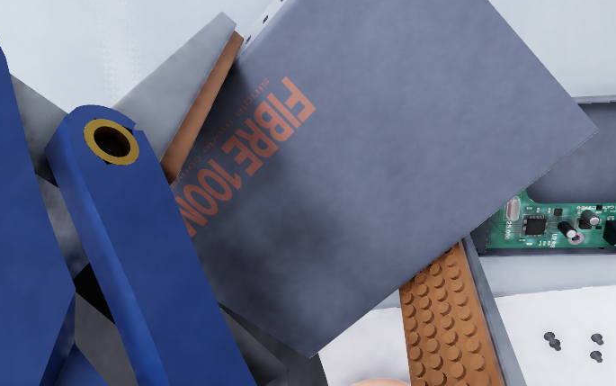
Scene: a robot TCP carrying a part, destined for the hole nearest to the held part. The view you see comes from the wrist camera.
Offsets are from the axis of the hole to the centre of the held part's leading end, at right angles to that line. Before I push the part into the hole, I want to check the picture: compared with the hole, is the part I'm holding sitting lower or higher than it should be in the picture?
higher

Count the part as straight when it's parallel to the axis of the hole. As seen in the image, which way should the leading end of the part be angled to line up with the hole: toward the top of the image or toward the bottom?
top

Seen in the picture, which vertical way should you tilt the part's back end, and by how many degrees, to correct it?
Down, 5°

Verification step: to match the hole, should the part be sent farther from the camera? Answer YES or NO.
NO

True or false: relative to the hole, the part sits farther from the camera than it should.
True

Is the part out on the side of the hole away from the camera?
Yes

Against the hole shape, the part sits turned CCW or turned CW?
CCW

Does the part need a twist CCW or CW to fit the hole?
It needs an 8° twist CW.

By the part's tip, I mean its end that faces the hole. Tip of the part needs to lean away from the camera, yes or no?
No
